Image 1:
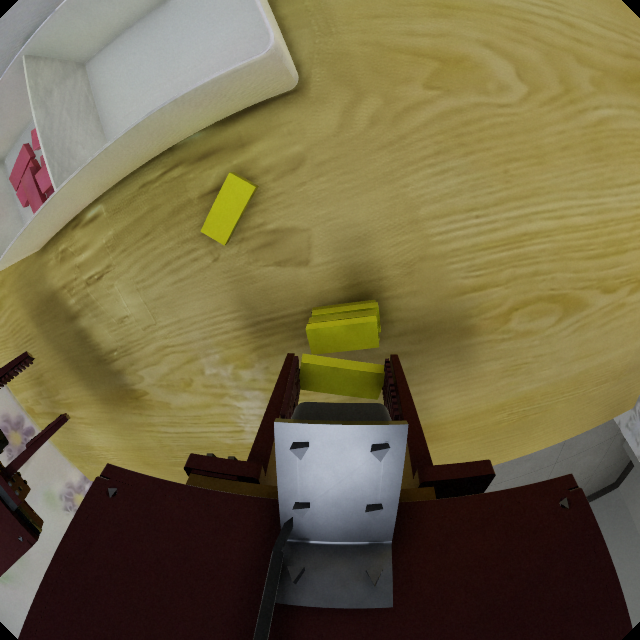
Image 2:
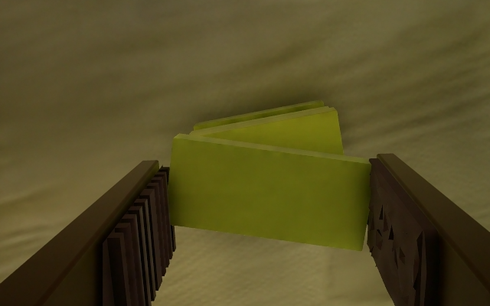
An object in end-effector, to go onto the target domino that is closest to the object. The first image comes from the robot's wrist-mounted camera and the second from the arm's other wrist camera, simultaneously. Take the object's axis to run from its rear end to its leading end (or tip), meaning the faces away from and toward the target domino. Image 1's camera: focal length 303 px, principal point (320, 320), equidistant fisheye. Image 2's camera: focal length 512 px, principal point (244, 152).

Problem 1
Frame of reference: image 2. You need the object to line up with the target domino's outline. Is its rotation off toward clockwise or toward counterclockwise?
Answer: It's off toward clockwise.

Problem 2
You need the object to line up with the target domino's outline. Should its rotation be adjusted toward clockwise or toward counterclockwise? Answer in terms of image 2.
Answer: It should be adjusted toward counterclockwise.

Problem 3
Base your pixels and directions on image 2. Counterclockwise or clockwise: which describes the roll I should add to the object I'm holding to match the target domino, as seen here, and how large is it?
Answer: Counterclockwise, 18°.

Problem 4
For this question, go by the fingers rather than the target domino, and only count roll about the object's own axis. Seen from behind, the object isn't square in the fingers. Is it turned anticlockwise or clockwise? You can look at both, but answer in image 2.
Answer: clockwise

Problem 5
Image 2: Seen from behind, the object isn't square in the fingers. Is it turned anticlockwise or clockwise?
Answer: clockwise

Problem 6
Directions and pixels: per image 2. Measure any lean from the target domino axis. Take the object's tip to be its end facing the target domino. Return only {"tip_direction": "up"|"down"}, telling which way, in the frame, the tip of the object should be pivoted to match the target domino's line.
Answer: {"tip_direction": "up"}
